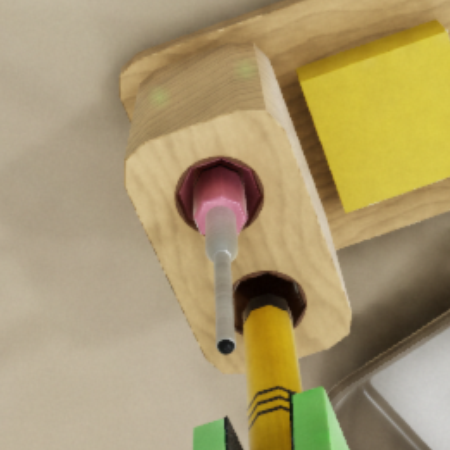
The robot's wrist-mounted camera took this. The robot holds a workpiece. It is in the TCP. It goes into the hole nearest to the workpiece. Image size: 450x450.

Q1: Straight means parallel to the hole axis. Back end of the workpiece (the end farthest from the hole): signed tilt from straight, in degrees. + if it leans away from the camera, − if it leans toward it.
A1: -4°
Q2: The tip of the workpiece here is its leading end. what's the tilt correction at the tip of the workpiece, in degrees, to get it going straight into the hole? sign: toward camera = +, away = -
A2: +4°
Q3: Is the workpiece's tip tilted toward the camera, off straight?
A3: No.
